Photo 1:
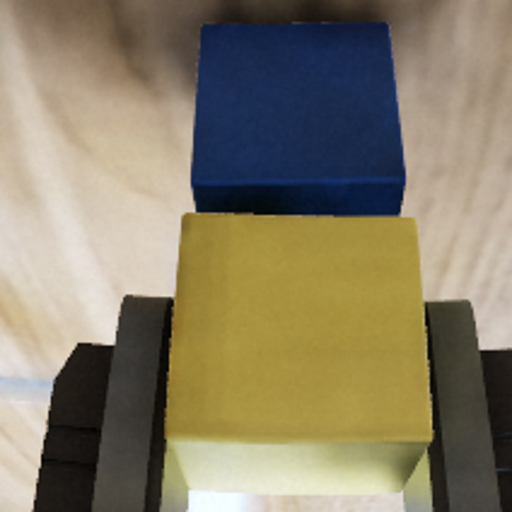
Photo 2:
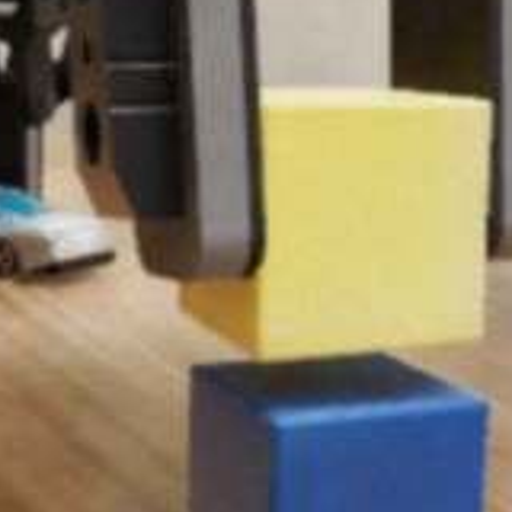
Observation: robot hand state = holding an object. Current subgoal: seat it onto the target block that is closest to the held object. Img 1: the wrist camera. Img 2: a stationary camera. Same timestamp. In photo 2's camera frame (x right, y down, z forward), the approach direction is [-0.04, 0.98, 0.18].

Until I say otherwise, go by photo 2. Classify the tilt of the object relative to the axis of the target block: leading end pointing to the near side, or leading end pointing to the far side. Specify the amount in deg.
far side, 1°
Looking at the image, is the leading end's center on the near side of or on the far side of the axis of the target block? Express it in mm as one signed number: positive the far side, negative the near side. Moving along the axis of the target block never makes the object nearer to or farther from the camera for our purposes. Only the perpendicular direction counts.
2
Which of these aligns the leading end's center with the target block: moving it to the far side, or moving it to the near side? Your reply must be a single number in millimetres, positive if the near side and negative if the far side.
2
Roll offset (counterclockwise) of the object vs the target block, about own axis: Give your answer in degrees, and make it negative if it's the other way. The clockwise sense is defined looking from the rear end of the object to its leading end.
-1
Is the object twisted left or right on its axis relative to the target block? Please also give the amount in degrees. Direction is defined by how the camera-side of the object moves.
left, 1°
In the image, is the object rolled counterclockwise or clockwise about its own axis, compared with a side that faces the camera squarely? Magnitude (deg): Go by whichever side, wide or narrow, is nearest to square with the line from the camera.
counterclockwise, 24°
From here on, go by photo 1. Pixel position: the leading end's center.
[297, 265]
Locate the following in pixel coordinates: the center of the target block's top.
[299, 235]
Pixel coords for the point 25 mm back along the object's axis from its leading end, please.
[297, 465]
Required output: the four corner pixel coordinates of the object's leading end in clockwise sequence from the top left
[181, 209], [418, 214], [392, 308], [198, 304]
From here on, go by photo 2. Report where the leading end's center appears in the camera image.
[323, 327]
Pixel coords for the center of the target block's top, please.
[334, 381]
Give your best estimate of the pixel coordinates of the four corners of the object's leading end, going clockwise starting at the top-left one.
[177, 312], [376, 297], [484, 343], [257, 365]
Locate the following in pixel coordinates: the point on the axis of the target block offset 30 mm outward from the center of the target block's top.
[346, 108]
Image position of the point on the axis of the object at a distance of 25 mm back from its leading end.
[327, 101]
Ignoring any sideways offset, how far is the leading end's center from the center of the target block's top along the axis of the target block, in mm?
6 mm
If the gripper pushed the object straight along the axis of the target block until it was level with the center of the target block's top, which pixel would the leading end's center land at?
[322, 376]
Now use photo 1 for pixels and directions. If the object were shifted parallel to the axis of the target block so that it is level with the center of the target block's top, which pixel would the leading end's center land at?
[296, 225]
